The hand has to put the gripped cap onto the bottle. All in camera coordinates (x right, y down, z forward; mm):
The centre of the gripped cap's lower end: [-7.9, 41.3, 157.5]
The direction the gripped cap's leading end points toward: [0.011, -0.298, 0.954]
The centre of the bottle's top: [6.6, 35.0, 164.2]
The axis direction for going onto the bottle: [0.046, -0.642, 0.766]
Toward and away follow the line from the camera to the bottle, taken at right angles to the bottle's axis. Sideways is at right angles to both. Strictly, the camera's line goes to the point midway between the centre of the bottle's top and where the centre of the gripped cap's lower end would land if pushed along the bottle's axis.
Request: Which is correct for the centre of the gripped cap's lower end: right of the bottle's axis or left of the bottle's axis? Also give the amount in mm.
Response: 14.0 mm left

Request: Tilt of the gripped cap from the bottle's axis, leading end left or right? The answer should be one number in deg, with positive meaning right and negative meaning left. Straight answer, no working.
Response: -1.0

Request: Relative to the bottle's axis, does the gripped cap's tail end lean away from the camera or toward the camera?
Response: toward

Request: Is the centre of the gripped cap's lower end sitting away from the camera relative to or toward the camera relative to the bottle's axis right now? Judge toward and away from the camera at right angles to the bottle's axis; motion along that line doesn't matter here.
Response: away
